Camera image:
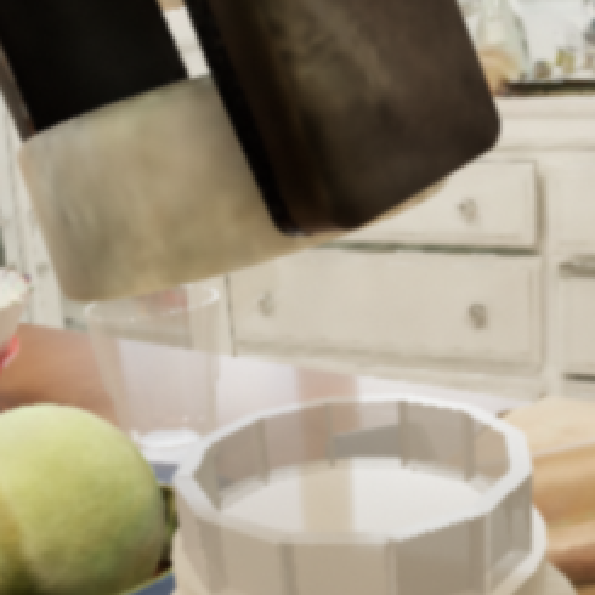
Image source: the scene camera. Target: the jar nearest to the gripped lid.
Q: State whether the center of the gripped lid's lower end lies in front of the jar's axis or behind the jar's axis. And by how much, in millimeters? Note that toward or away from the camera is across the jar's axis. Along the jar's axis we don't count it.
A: 9 mm behind
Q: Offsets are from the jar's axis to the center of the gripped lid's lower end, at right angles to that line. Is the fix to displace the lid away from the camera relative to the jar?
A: No
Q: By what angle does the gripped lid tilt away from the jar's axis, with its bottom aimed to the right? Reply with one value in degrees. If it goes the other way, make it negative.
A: 12
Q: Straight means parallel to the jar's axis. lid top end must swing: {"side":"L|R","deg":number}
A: {"side":"R","deg":12}
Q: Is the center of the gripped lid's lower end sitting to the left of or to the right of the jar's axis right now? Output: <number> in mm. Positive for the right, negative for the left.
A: -8
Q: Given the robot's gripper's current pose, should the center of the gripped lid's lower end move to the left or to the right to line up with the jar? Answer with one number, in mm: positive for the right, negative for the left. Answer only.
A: 8
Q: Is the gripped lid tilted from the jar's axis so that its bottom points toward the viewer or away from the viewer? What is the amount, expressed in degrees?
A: 3° toward
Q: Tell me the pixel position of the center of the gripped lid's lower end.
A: (256,238)
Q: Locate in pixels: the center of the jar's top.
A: (352,456)
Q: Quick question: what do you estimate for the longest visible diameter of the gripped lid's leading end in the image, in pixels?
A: 405
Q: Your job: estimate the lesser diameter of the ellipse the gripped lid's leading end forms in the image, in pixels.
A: 47
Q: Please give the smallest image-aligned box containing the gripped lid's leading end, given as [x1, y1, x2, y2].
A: [64, 179, 452, 307]
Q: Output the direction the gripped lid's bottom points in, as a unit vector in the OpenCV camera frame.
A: [0.28, 0.94, 0.20]
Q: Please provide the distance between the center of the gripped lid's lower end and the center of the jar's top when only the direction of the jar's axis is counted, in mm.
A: 21
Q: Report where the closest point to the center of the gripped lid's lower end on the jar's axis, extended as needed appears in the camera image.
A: (337,247)
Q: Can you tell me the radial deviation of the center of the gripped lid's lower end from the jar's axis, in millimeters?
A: 12
